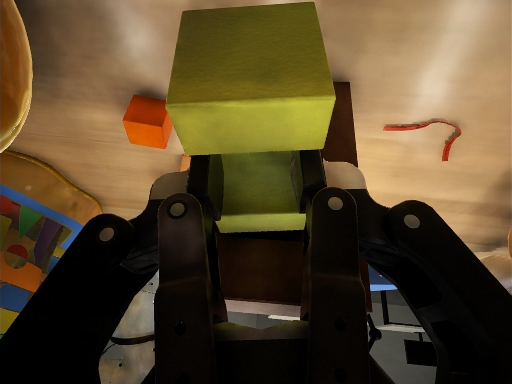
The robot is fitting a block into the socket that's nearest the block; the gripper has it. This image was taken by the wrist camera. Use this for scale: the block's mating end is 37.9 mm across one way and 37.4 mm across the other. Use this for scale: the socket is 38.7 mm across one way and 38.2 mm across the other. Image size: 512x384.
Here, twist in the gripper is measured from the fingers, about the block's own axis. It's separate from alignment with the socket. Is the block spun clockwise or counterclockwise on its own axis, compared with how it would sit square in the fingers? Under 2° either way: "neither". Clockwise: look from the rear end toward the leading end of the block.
neither
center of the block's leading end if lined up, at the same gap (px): [261, 198]
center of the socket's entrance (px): [261, 200]

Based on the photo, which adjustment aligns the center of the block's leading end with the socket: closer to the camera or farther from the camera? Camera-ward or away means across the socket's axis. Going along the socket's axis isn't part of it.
closer

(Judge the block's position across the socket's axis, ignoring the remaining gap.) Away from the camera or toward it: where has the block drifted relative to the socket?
Away from it
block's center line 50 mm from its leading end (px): [253, 120]
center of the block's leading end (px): [260, 194]
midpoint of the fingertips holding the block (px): [255, 118]

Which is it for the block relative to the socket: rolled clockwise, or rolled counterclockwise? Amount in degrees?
counterclockwise, 6°

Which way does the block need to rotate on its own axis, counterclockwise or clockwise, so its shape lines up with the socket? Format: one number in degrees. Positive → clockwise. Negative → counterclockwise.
6
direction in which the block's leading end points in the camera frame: [0.06, 0.49, 0.87]
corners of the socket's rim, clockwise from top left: [227, 164], [302, 168], [301, 241], [215, 236]
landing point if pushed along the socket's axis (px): [260, 196]
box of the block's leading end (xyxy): [220, 160, 304, 233]

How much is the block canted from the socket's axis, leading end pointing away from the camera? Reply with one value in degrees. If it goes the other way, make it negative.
0
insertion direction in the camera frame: [0.05, 0.48, 0.87]
